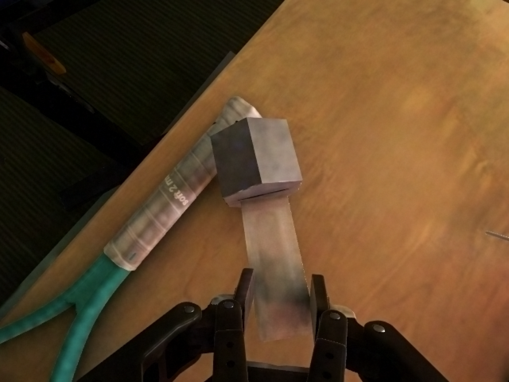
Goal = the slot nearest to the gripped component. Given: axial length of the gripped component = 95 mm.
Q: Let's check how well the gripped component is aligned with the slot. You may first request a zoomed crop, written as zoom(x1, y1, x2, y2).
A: zoom(160, 140, 370, 350)
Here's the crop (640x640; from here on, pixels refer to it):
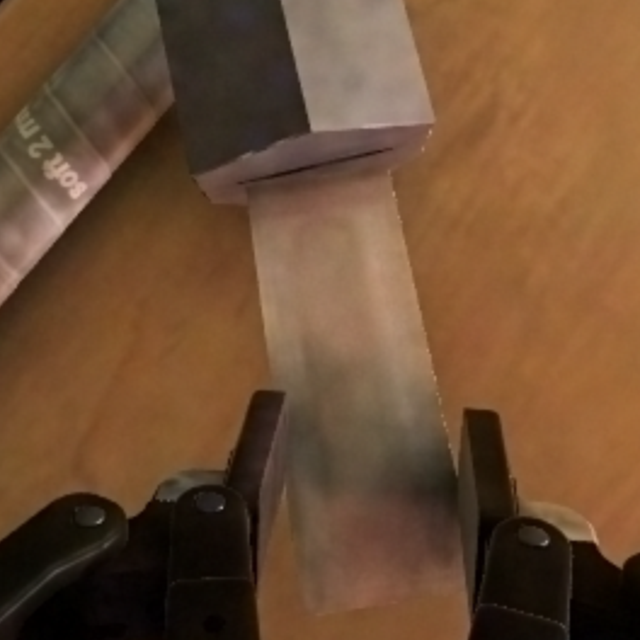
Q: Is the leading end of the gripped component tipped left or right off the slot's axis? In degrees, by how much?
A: right, 3 deg
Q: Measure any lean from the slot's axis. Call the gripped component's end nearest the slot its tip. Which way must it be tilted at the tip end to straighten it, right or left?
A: left
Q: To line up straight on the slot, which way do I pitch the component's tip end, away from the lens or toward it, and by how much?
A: Toward the lens, 15°
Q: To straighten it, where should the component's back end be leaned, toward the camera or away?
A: It should be leaned away from the camera.
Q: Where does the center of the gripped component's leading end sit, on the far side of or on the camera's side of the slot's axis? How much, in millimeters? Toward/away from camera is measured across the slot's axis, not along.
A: Unclear from this view: probably between 3.0 mm to the camera's side and 9.0 mm to the far side. I'd look again from closer, or from another side.
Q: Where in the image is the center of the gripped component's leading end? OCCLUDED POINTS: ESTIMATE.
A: (316, 175)
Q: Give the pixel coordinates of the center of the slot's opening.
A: (314, 166)
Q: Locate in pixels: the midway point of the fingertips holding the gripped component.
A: (372, 440)
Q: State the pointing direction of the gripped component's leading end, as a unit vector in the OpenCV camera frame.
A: [-0.14, -0.87, 0.47]
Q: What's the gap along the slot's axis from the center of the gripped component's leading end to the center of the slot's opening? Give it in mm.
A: 2.5 mm
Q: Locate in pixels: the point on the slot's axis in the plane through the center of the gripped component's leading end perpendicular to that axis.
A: (317, 175)
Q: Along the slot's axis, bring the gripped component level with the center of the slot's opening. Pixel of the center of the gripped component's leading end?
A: (314, 166)
